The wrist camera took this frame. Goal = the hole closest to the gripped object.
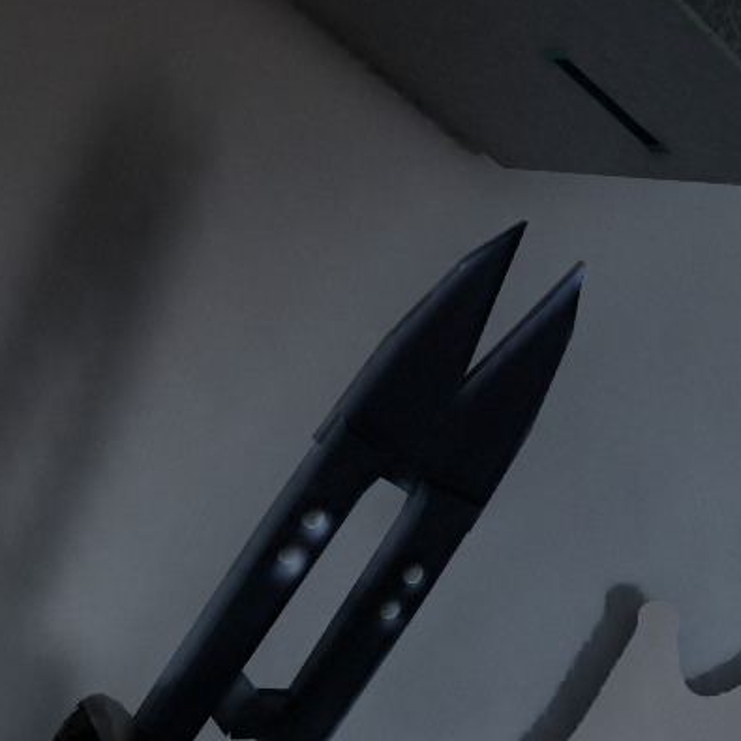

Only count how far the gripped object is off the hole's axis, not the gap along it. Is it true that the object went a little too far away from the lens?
No
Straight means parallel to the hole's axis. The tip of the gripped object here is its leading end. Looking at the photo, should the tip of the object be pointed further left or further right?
It should be pointed further left.
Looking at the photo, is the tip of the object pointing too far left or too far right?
It's pointing too far right.
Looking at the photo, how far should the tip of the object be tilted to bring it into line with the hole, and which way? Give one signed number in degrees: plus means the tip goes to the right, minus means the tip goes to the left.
-7.9°
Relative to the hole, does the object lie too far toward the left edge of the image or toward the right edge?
It lies too far toward the right edge.
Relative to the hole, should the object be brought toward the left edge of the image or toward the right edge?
It should be brought toward the left edge.
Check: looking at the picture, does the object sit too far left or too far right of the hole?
Too far right
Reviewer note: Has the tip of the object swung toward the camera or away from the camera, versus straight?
The tip has swung 12.0° toward the camera.
